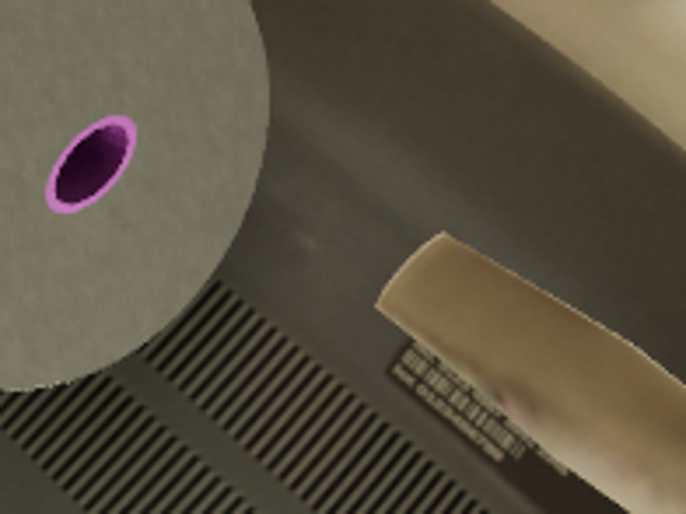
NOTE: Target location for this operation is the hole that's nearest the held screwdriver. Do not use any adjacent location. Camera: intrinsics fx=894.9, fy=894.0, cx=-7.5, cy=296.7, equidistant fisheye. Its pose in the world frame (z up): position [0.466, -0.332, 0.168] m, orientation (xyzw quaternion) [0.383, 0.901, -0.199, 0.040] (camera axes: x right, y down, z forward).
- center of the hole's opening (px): [92, 164]
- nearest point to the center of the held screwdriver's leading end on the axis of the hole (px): [374, 318]
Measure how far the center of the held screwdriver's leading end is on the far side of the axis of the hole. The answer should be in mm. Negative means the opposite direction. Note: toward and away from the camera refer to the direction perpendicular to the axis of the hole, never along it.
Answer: 1.2
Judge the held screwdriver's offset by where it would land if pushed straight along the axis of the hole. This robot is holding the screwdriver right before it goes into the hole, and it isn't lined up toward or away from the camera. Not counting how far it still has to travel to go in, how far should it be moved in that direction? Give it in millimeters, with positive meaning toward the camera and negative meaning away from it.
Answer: +1.2 mm
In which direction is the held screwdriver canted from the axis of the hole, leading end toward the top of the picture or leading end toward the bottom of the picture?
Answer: up
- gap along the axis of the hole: 33.1 mm
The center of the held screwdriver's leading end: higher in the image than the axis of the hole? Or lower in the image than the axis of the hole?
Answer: higher
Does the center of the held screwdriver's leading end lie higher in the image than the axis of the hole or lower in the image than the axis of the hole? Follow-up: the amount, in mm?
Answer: higher, 4.1 mm
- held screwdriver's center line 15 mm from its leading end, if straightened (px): [590, 367]
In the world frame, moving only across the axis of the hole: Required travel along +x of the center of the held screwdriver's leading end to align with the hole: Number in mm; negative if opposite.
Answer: 4.2
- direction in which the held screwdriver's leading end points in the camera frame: [-0.47, -0.50, 0.73]
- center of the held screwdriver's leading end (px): [408, 268]
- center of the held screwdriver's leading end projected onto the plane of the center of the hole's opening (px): [120, 128]
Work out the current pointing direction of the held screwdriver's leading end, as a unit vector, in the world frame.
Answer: [-0.08, -0.91, -0.40]
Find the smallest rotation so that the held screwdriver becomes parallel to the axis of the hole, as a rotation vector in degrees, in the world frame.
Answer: [3, -2, 4]
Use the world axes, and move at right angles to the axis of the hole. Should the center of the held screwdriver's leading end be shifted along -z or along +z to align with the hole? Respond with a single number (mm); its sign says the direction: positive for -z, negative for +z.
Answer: 0.6
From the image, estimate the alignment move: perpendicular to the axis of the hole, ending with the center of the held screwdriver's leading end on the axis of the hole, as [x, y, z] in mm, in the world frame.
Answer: [4.2, 0.3, -0.6]
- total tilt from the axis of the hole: 5°
